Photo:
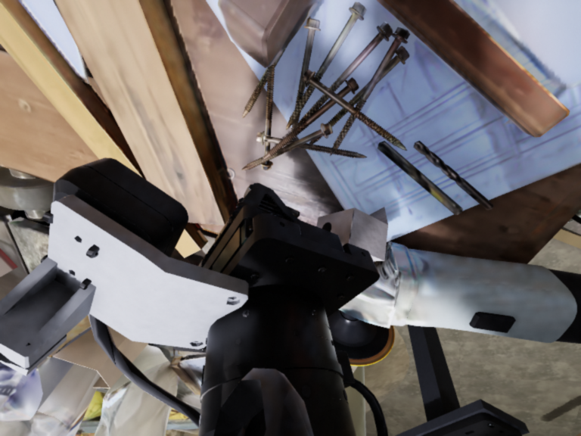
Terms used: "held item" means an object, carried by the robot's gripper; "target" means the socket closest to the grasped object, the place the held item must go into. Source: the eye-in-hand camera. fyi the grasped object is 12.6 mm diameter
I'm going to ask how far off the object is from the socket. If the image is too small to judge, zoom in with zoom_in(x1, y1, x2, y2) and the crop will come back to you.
zoom_in(270, 200, 370, 300)
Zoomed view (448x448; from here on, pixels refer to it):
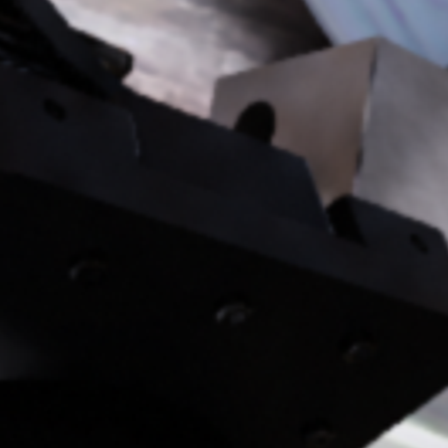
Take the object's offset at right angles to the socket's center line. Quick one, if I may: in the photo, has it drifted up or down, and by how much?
Up, 1.7 mm
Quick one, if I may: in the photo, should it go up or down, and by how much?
Down, 1.7 mm
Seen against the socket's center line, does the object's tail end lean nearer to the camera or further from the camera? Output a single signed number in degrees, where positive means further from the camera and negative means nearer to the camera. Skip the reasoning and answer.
2
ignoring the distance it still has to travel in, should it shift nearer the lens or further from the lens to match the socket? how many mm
nearer the lens, 1.9 mm
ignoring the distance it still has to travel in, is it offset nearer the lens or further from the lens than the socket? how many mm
further from the lens, 1.9 mm
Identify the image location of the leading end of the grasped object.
[126, 68]
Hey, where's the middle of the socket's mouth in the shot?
[252, 132]
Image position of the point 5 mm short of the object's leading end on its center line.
[104, 58]
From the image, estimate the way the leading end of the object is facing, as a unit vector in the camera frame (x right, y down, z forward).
[0.83, 0.36, 0.43]
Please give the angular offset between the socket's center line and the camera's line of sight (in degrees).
54°
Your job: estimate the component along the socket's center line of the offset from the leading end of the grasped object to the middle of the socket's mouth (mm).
30.2 mm
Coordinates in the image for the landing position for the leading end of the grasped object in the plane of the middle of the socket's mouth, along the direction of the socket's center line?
[250, 122]
